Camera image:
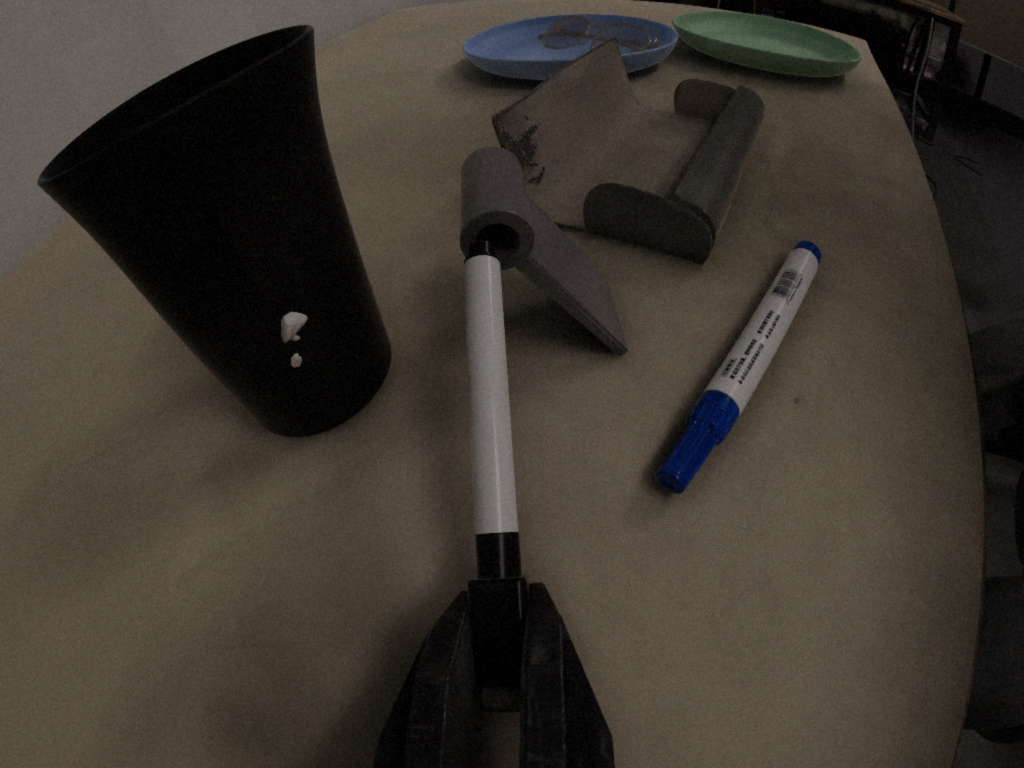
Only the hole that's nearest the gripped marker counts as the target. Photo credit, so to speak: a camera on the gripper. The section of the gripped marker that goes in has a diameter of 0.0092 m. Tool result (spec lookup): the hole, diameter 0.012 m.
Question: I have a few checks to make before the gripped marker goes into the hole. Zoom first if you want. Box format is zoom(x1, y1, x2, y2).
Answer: zoom(380, 170, 550, 340)
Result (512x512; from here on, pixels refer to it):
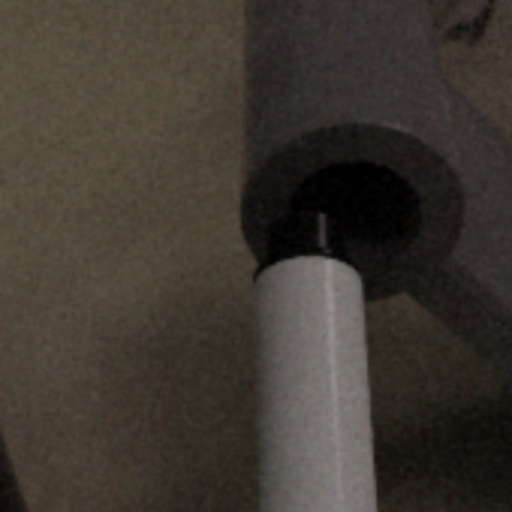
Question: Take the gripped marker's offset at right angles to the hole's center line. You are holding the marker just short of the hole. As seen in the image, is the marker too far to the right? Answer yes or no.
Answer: No
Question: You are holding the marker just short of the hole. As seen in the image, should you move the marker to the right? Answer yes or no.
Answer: Yes
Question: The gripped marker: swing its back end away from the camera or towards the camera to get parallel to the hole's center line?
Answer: towards
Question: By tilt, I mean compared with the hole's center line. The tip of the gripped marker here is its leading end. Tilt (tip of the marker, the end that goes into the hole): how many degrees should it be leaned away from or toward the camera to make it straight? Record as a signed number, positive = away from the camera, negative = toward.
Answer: 21°
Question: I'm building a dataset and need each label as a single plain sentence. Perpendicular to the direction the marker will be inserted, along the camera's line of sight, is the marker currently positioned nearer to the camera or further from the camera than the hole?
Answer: It is positioned nearer to the camera.
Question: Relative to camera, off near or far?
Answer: Near
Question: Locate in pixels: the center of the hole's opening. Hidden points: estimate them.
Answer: (353,217)
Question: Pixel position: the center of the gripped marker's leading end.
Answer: (305,232)
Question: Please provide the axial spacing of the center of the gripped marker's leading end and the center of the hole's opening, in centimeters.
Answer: 0.3
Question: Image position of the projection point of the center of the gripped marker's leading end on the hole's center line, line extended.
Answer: (355,239)
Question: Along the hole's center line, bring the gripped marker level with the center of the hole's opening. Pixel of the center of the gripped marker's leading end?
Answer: (304,210)
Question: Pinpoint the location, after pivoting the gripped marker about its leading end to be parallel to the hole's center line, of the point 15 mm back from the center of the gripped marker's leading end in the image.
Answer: (310,342)
